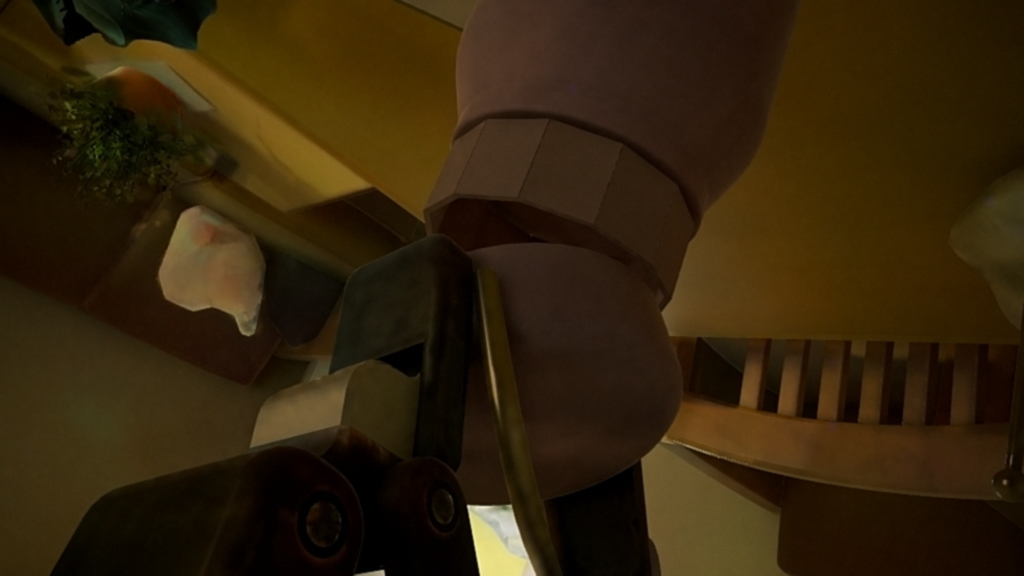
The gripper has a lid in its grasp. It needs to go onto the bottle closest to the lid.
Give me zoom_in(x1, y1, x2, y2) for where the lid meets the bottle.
zoom_in(210, 10, 750, 550)
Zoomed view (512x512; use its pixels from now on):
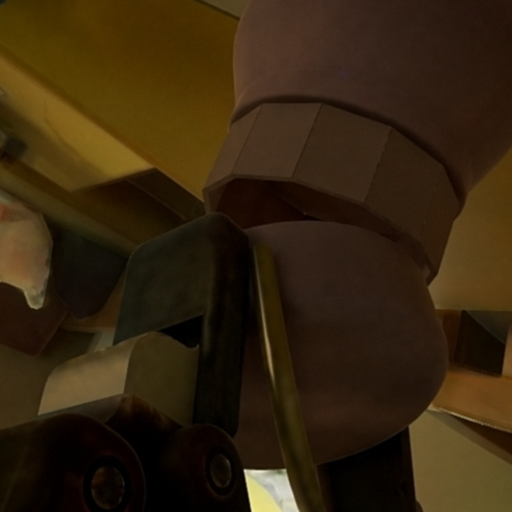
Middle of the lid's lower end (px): (284, 322)
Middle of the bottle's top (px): (315, 243)
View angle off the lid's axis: 54°
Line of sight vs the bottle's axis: 68°
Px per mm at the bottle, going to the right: 4.6
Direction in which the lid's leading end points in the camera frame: [-0.14, -0.74, 0.66]
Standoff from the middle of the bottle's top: 18.7 mm
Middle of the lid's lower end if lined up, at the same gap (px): (285, 322)
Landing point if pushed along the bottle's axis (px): (314, 244)
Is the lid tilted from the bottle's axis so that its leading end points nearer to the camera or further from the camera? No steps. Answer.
Further
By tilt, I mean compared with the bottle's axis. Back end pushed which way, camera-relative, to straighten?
Away from the camera.
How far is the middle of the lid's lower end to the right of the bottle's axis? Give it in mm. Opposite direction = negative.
-0.1
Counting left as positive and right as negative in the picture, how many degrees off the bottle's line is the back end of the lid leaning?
-24°
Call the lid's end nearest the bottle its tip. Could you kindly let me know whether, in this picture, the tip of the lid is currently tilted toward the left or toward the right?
The tip is tilted toward the left.
